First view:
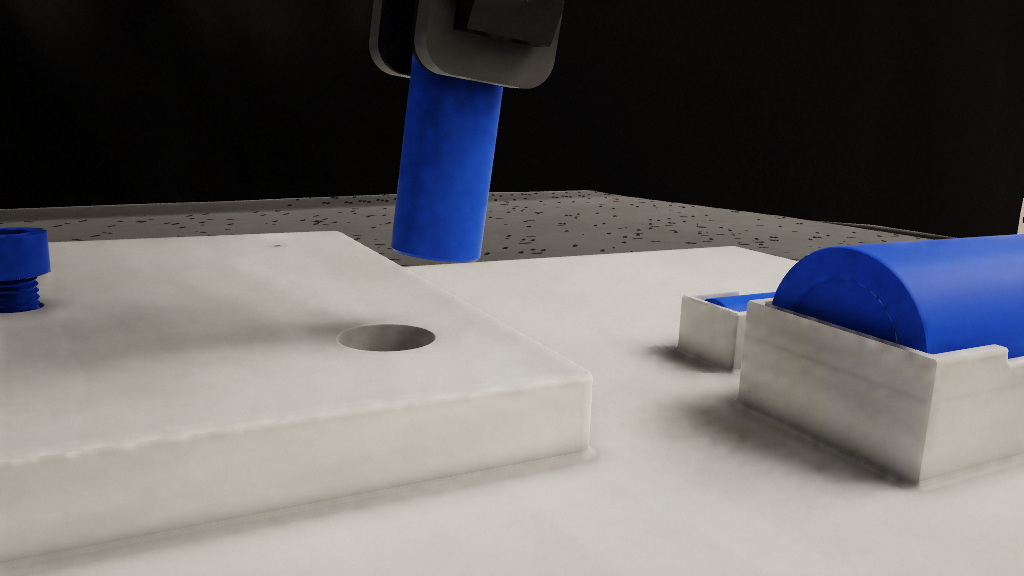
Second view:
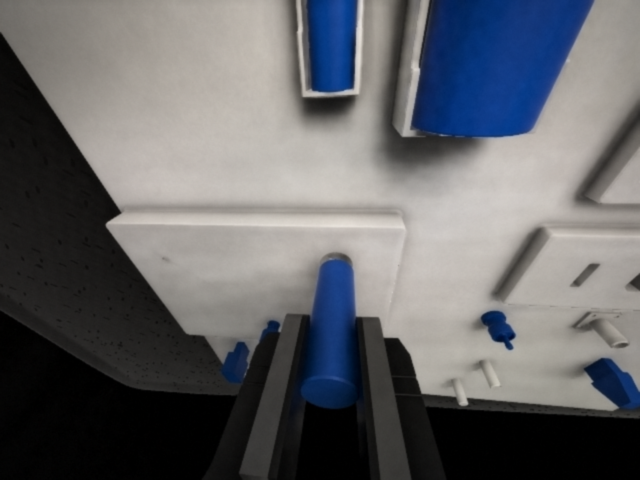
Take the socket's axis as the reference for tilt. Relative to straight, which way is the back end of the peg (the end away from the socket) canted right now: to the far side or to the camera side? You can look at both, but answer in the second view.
Camera side

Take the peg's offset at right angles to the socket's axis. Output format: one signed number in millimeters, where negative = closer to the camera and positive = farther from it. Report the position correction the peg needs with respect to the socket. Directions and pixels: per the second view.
8.7

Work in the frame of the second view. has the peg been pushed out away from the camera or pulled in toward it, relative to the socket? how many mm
pulled in toward the camera, 8.7 mm

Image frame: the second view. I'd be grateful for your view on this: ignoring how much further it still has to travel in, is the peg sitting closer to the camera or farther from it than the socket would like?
closer
